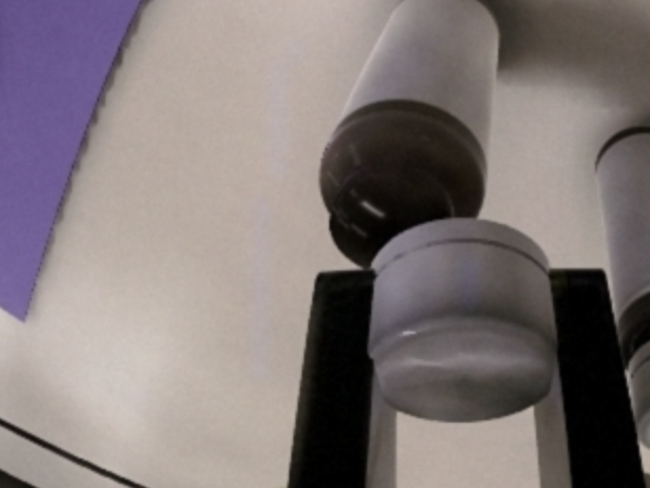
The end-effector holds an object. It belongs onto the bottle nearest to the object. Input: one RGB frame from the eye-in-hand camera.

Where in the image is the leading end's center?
(460, 281)
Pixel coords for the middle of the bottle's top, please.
(388, 233)
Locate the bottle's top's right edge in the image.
(449, 245)
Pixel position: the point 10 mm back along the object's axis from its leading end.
(462, 353)
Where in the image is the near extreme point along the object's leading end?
(478, 216)
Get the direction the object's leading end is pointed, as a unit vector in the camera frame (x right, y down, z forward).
[-0.01, -0.80, 0.60]
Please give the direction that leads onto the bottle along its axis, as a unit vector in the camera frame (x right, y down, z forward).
[0.11, -0.76, 0.64]
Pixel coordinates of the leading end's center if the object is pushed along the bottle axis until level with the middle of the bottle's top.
(466, 233)
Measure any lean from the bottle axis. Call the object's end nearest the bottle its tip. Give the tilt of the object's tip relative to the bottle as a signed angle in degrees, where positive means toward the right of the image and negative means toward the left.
-7.2°
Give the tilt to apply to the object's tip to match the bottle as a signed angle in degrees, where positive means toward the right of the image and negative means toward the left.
+7.2°
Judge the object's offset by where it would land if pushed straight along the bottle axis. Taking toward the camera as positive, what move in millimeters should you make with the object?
-3 mm
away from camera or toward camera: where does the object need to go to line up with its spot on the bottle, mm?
away from camera, 3 mm
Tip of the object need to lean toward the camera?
No
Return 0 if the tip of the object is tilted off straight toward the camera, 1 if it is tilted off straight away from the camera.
0
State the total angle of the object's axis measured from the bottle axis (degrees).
7.5
